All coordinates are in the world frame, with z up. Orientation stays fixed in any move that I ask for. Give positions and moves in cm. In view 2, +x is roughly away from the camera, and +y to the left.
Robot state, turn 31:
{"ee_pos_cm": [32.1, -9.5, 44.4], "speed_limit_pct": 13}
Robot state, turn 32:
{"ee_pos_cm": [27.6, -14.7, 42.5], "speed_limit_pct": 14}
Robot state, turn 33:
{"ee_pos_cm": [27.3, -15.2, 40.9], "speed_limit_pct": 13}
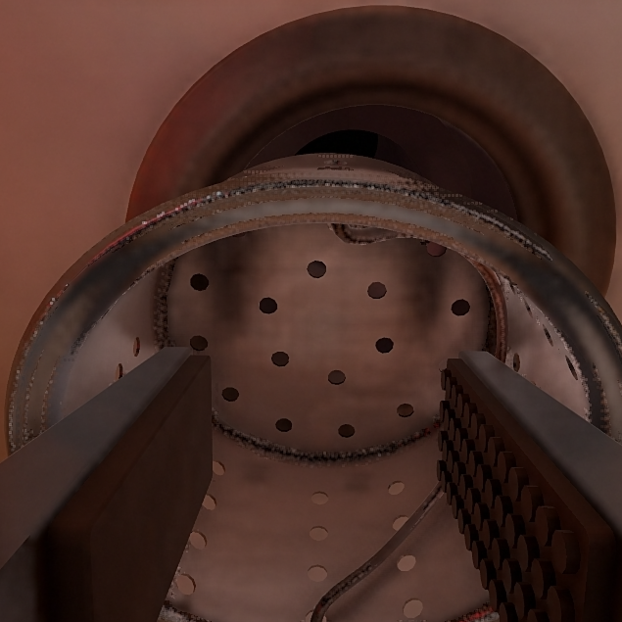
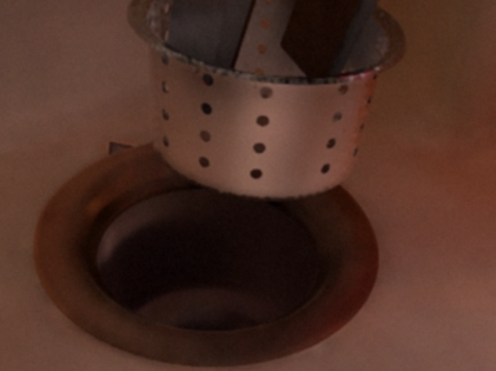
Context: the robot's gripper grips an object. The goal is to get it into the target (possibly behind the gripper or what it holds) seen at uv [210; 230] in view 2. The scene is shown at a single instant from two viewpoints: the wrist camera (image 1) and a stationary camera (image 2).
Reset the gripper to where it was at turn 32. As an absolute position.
[27.6, -14.7, 42.5]
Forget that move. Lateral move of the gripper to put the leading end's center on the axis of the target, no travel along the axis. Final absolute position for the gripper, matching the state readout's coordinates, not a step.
[26.9, -14.0, 40.9]
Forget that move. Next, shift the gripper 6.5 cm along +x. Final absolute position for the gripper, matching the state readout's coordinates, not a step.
[33.8, -15.2, 40.9]
